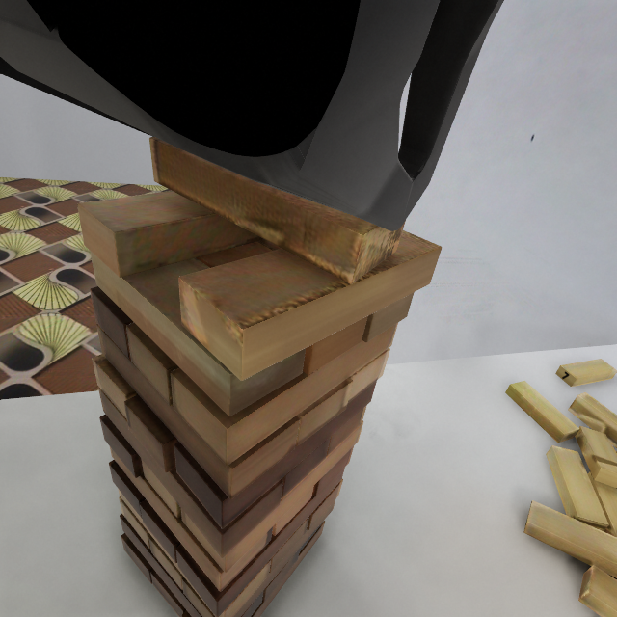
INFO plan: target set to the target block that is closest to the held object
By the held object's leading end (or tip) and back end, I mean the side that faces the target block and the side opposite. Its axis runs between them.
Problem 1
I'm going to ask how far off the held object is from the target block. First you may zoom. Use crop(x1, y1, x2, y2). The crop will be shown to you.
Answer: crop(100, 40, 470, 410)
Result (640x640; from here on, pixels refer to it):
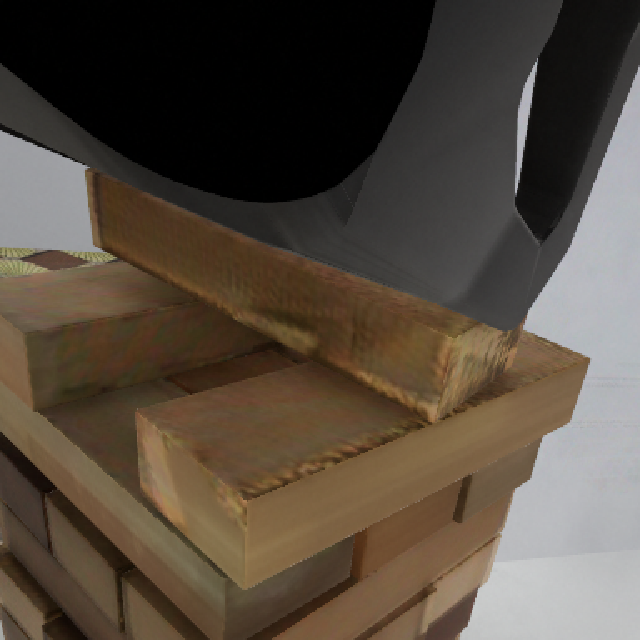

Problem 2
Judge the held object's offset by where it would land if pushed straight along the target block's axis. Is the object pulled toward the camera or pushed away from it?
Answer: pushed

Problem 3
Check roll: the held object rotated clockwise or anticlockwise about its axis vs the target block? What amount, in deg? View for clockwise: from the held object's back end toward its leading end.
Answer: 8° anticlockwise

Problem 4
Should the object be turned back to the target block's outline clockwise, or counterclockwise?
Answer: clockwise

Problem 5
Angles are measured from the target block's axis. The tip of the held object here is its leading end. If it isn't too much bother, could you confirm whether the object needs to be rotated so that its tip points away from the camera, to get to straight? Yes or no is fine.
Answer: No

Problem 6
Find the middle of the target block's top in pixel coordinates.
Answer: (275, 391)

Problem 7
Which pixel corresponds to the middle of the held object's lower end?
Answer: (289, 303)

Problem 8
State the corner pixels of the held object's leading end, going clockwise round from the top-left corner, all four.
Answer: (91, 245), (192, 221), (512, 367), (433, 425)

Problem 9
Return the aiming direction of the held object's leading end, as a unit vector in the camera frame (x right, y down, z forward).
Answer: [-0.14, 0.78, 0.61]

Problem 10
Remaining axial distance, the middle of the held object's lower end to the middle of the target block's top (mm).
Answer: 15.5 mm

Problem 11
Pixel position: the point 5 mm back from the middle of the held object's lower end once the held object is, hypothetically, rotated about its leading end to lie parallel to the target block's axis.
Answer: (291, 272)

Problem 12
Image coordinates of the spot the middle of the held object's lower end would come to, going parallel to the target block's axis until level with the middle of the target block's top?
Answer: (282, 390)

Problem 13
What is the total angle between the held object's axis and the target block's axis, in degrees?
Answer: 5
